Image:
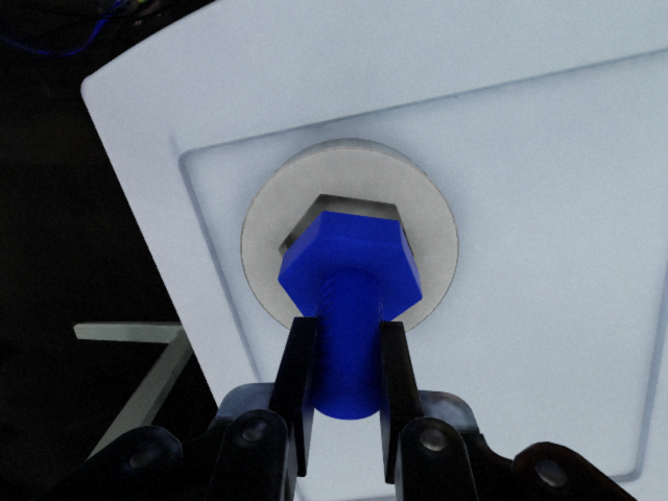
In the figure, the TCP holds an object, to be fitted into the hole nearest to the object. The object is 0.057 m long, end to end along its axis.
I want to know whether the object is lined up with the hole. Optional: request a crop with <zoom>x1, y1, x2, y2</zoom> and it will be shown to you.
<zoom>150, 90, 540, 480</zoom>
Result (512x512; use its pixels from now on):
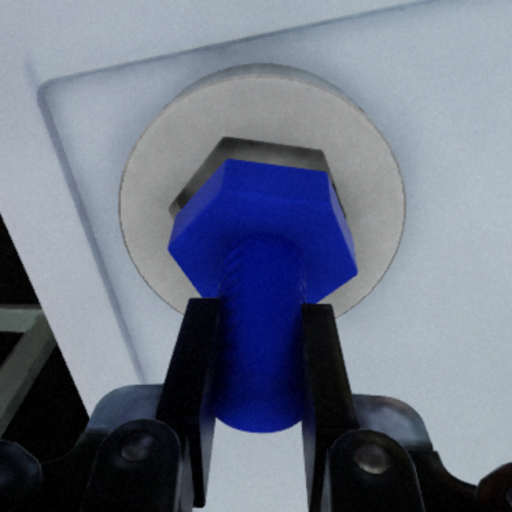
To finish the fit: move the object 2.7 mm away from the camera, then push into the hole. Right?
No. Swing the object's tail end 17° towards the camera, pivoting on its leading end. Then make that move, and slide it straight in.
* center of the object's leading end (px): (264, 227)
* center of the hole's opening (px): (260, 221)
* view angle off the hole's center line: 25°
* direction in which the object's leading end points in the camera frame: [0.07, -0.65, 0.76]
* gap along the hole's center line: 9.5 mm
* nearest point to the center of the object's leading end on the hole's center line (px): (259, 235)
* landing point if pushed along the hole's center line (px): (264, 213)
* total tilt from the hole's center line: 17°
